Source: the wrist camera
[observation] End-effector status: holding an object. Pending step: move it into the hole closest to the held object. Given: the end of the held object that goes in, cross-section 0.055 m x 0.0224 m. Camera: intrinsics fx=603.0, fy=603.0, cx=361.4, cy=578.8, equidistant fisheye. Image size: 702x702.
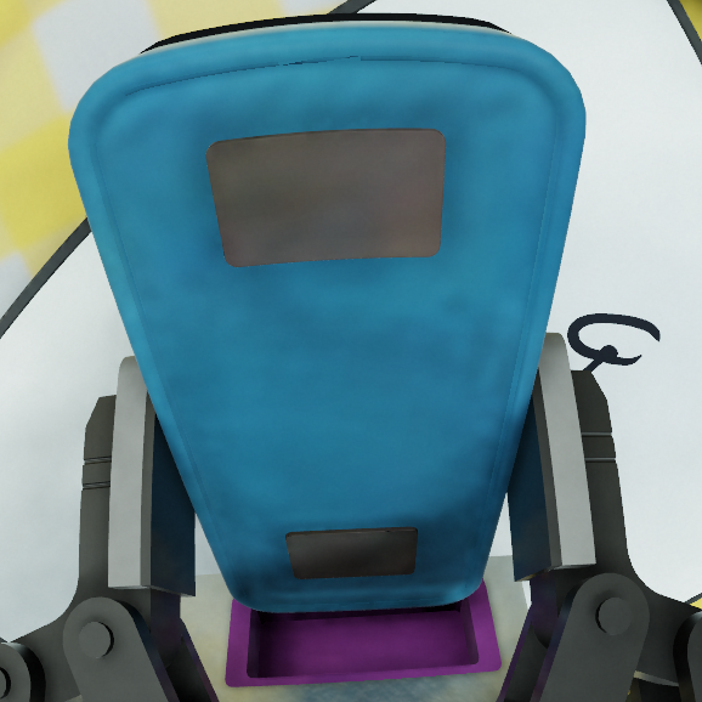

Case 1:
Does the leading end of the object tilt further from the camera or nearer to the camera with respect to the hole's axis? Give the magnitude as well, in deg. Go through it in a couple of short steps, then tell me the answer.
Leading end at (355, 570)
50 mm back along its center line: (345, 417)
If it were straight, that would be at (341, 403)
The difference has a component of 13.3 px nearer to the camera
At about 3.67 px/mm, that's 13.3 / 3.67 = 3.6 mm
Its tail end leans asin(3.6 / 50) = 4° that way, so its leading end points further from the camera
=> Further, 4°
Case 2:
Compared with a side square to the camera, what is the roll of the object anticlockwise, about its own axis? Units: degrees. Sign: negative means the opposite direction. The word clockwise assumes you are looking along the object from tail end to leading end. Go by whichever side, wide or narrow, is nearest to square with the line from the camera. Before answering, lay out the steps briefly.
Across its leading end, its midline runs from (264, 574) to (446, 566)
Square to the camera, that would run from (264, 576) to (446, 564)
So it's rolled about 2° clockwise
=> -2
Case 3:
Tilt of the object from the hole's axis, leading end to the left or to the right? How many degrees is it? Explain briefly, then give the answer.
Leading end at (355, 570)
50 mm back along its center line: (345, 417)
If it were straight, that would be at (341, 403)
The difference has a component of 2.8 px to the right
At about 5.86 px/mm, that's 2.8 / 5.86 = 0.5 mm
Its tail end leans asin(0.5 / 50) = 1° that way, so its leading end points to the left
=> Left, 1°
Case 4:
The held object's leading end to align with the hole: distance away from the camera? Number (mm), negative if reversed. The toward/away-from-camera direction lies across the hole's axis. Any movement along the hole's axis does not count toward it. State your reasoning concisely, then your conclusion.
Leading end at (355, 570), hole at (360, 629)
Gap along the axis ≈ 12.4 mm
Pushed straight in, it lands at (357, 599)
Its miss has a component of 30.9 px further from the camera
Scale that way ≈ 3.43 px/mm
Offset = 30.9 / 3.43 = 9.0 mm
=> -9.0
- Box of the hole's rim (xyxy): [246, 583, 479, 678]
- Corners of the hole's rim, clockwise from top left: (250, 596), (466, 583), (479, 664), (246, 678)
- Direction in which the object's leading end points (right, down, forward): [0.03, 0.51, 0.86]
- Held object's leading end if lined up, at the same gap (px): (358, 602)
